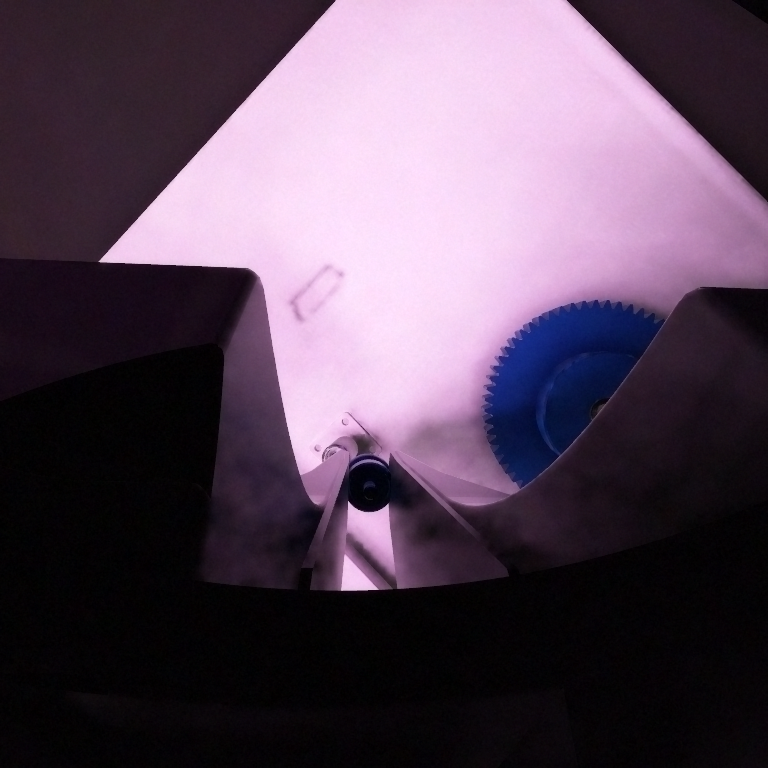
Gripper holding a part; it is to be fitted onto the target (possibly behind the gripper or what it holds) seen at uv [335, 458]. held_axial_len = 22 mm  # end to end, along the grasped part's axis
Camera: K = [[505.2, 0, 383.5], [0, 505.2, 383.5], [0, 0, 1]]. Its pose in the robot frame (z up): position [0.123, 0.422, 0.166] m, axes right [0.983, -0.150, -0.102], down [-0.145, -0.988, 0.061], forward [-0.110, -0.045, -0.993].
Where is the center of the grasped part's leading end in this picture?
(367, 477)

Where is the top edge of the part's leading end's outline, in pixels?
(367, 453)

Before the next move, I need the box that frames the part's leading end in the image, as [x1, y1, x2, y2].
[342, 453, 391, 502]

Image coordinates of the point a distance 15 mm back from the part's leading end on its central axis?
(369, 487)

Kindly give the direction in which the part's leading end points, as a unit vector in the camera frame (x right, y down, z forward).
[-0.07, 0.02, 1.00]

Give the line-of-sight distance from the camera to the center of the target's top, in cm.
14.8 cm

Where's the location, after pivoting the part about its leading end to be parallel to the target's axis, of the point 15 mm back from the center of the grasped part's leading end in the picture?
(359, 492)

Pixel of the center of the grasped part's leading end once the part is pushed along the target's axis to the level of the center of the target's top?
(369, 474)

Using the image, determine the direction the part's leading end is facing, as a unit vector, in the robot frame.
[-0.18, -0.06, -0.98]

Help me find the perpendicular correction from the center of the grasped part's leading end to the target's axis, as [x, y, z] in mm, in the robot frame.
[-9.1, 5.7, 0.0]

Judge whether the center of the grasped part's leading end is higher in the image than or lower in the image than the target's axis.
lower

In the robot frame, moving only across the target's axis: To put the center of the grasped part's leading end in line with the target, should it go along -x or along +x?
-x

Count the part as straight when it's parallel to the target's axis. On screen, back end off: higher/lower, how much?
Higher, 5°

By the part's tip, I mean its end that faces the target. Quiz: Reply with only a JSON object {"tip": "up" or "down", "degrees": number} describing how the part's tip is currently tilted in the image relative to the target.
{"tip": "down", "degrees": 5}

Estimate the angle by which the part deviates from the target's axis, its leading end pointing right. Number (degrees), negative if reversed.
-10

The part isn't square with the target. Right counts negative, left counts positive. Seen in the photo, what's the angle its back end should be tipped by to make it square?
10°
